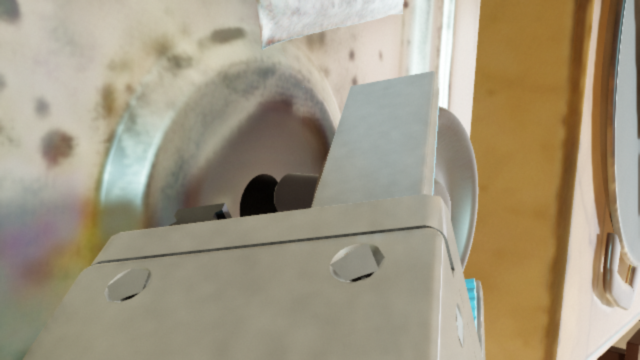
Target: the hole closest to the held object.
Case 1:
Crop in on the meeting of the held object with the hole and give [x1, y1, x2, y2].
[220, 110, 380, 270]
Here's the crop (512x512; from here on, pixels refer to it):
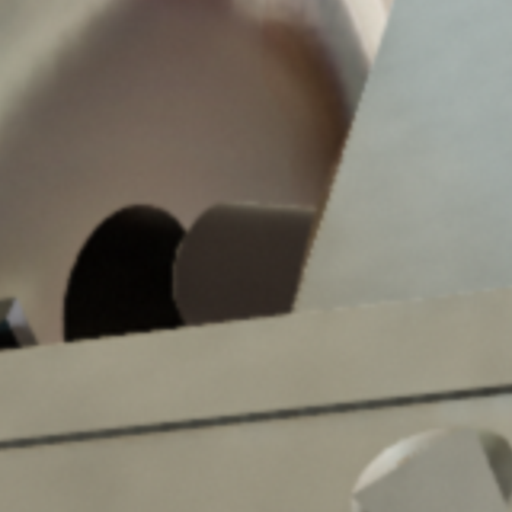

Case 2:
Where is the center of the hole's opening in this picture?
(134, 305)

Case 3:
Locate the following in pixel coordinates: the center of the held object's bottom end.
(216, 271)

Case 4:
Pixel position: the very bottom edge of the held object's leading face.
(203, 343)

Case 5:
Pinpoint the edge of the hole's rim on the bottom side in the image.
(116, 407)

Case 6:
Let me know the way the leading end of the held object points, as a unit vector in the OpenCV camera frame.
[-0.79, -0.12, 0.60]

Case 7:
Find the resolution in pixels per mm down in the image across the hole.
9.6

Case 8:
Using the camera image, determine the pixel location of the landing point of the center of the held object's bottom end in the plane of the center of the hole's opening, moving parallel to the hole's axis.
(155, 261)

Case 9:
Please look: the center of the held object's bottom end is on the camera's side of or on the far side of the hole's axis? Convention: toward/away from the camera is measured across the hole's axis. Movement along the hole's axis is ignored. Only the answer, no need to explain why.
Far side

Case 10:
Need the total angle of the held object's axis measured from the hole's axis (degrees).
1
